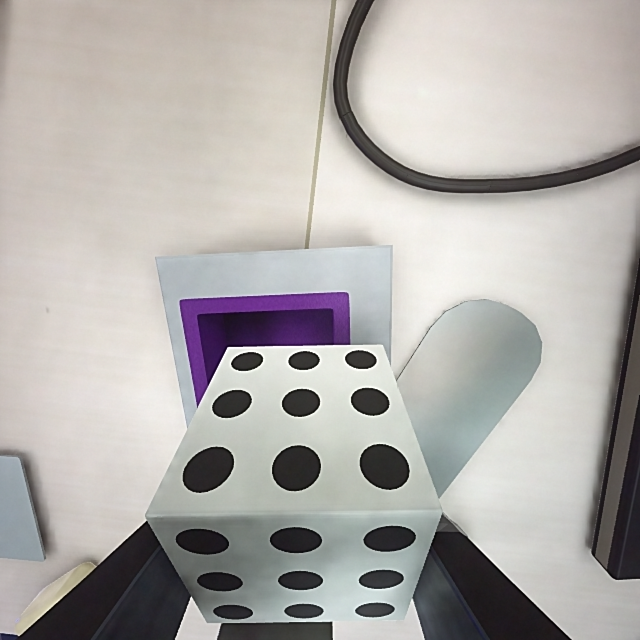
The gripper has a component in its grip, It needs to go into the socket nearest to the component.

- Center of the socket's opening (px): x=270, y=374
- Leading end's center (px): x=308, y=401
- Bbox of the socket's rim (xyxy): [196, 308, 338, 433]
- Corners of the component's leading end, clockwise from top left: x=227, y=345, x=383, y=343, x=371, y=446, x=248, y=448
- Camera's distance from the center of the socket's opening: 13.5 cm
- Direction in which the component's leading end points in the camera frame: [-0.01, -0.48, 0.88]
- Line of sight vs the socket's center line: 27 degrees
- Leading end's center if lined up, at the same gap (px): x=263, y=392
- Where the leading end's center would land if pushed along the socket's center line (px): x=310, y=383

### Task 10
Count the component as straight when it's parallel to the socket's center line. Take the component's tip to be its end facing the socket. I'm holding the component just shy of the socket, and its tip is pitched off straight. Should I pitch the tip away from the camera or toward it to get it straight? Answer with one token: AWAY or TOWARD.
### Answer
AWAY

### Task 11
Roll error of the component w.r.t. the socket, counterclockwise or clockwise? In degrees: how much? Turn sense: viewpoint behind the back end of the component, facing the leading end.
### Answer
2 degrees clockwise

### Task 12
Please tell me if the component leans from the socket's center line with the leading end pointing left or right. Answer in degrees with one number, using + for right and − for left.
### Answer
-5

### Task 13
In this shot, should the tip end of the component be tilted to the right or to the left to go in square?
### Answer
It should be tilted to the right.
